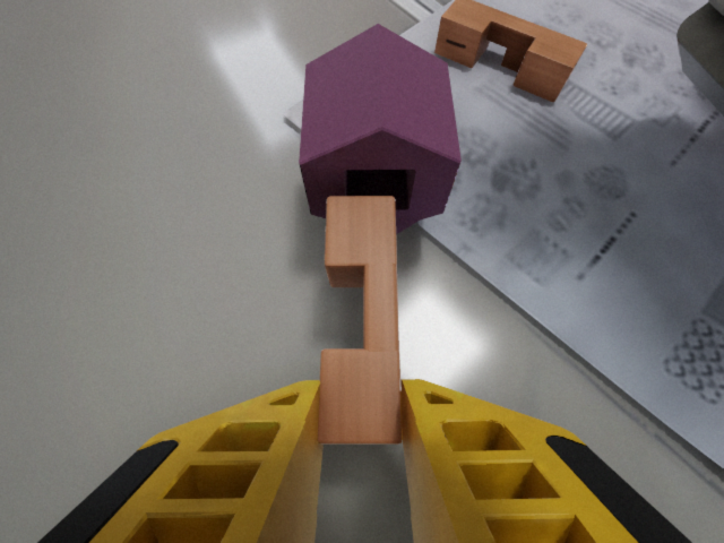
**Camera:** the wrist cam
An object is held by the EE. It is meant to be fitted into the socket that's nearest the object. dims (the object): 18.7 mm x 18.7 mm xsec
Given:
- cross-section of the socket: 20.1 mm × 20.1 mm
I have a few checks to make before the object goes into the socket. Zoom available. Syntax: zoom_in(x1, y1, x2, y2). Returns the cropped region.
zoom_in(190, 100, 560, 470)
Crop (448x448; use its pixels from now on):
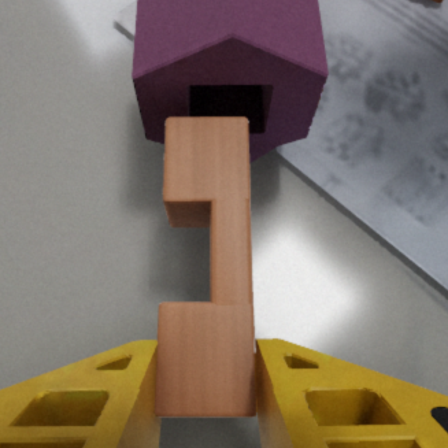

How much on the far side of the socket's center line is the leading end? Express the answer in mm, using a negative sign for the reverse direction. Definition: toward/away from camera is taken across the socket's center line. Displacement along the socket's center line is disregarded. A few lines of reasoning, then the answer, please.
Leading end at [207, 135], socket at [228, 111]
Gap along the axis ≈ 6.7 mm
Pushed straight in, it lands at [207, 112]
Its miss has a component of 0.8 px away from the camera
Scale that way ≈ 2.4 px/mm
Offset = 0.8 / 2.4 = 0.3 mm
Answer: 0.3

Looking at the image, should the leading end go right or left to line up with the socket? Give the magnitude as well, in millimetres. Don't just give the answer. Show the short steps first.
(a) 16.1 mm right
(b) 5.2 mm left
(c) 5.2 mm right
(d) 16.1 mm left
Leading end at [207, 135], socket at [228, 111]
Gap along the axis ≈ 6.7 mm
Pushed straight in, it lands at [207, 112]
Its miss has a component of 21.1 px left
Scale that way ≈ 4.05 px/mm
Offset = 21.1 / 4.05 = 5.2 mm
Answer: c

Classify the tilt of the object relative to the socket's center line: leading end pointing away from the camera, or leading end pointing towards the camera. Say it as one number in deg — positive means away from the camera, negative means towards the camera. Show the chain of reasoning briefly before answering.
If it were straight, the object would be seen about 57° from end-on
It's seen about 61° from end-on
Its rear end leans 61 - 57 = 4° away from the camera, so its leading end points towards the camera
Answer: -4

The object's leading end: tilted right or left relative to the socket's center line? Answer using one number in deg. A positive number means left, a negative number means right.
-1

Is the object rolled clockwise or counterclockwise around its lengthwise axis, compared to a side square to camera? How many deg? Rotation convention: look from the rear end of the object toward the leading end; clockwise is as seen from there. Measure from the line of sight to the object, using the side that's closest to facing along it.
1° counterclockwise

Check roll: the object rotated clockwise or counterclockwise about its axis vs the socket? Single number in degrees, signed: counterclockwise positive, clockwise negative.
1
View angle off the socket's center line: 54°
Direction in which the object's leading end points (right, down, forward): [0.00, -0.94, 0.35]
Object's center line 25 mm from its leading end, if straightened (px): [208, 232]
